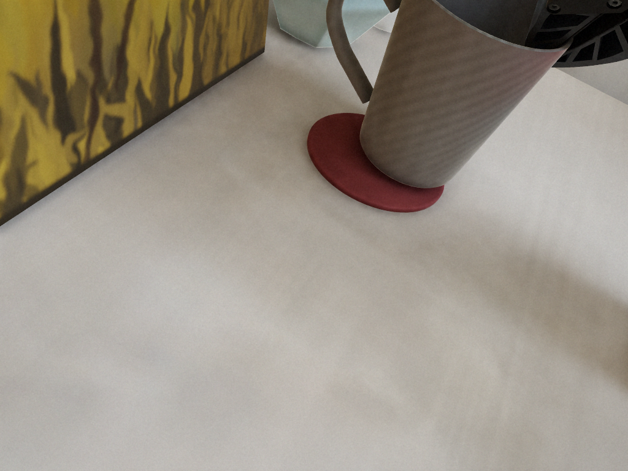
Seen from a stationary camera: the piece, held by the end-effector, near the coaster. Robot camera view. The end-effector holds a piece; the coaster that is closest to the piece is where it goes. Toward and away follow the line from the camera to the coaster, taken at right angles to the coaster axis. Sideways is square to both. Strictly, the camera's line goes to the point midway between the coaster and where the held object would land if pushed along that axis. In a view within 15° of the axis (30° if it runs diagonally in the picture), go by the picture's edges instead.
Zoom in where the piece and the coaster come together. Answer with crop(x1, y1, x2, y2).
crop(230, 0, 520, 290)
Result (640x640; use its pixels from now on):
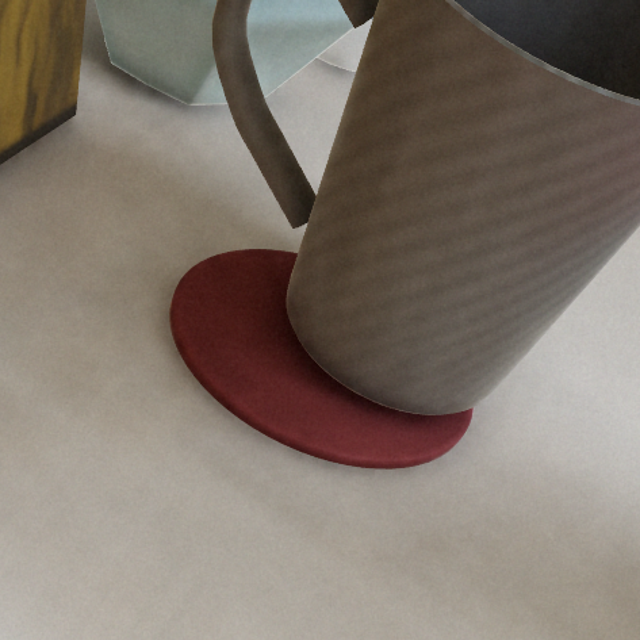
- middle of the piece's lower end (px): [390, 337]
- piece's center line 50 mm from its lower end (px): [470, 192]
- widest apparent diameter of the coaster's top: 325 px
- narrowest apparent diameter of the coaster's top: 177 px
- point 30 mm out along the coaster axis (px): [369, 258]
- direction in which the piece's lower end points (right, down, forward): [-0.30, 0.64, 0.71]
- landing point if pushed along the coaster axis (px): [384, 348]
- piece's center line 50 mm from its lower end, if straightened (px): [469, 186]
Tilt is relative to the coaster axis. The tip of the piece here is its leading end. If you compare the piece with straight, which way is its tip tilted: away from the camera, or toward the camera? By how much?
Away from the camera, 3.1 degrees
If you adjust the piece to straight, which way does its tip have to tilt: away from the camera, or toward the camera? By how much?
Toward the camera, 3.1 degrees
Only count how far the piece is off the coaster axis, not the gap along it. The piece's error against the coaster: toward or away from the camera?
Away
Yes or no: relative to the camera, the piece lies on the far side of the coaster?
Yes
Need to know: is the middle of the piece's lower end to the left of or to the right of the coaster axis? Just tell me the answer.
right
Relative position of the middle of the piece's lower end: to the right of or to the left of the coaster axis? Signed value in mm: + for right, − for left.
+14.5
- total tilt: 3.2°
